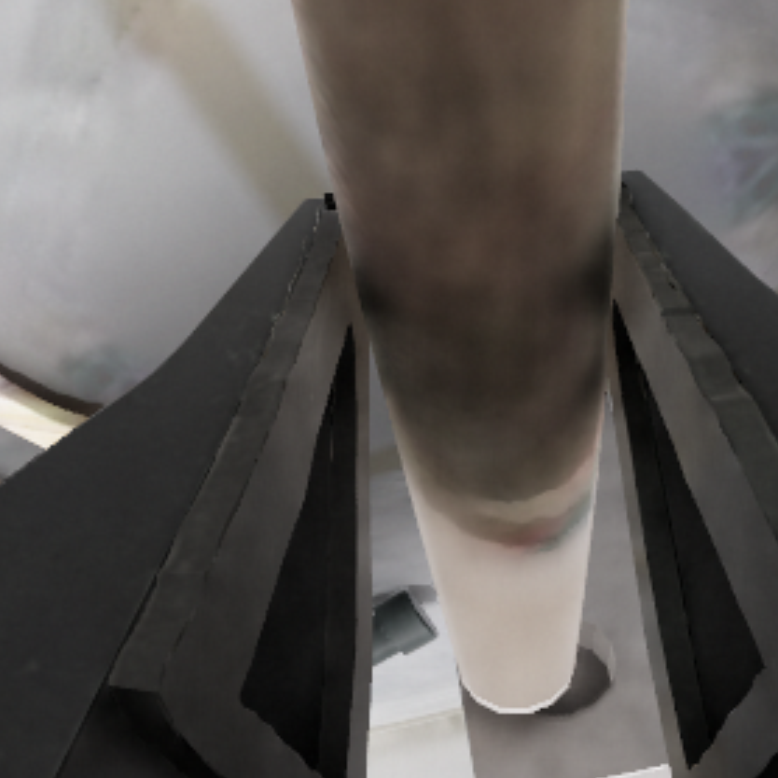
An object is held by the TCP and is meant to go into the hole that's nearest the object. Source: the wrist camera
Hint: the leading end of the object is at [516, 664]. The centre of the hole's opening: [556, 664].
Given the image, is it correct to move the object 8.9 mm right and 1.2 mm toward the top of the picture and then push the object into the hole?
Yes. It's already straight, so go ahead.
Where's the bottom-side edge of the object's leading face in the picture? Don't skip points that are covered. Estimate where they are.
[517, 715]
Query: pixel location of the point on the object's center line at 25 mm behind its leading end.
[511, 635]
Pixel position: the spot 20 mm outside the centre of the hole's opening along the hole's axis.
[555, 643]
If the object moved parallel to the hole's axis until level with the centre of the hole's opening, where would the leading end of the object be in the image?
[518, 670]
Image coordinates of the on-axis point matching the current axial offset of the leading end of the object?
[556, 658]
